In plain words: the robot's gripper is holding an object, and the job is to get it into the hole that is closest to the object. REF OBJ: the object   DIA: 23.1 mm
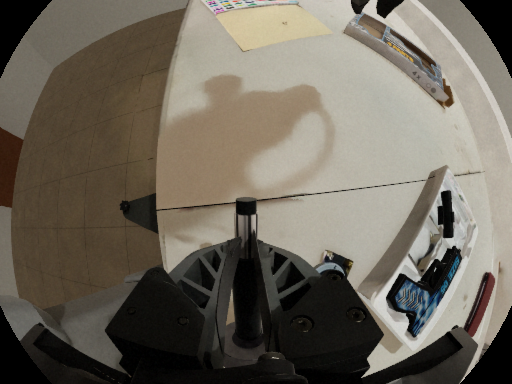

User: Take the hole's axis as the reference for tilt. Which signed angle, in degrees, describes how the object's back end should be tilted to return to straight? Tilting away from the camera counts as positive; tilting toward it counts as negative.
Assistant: +7°
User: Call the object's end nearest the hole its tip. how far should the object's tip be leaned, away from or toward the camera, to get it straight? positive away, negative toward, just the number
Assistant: -7°
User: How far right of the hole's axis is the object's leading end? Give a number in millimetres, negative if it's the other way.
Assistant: +0.7
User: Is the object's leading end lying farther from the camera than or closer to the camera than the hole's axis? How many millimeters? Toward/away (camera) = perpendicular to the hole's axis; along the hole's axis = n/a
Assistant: Farther, 0.8 mm
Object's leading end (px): [248, 331]
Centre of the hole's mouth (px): [248, 337]
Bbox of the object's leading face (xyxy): [235, 321, 262, 341]
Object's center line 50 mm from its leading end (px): [247, 289]
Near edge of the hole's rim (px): [248, 348]
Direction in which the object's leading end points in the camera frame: [0.00, 0.98, 0.18]
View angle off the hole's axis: 44 degrees
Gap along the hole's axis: 8.0 mm
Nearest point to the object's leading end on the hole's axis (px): [247, 331]
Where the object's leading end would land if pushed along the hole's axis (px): [248, 337]
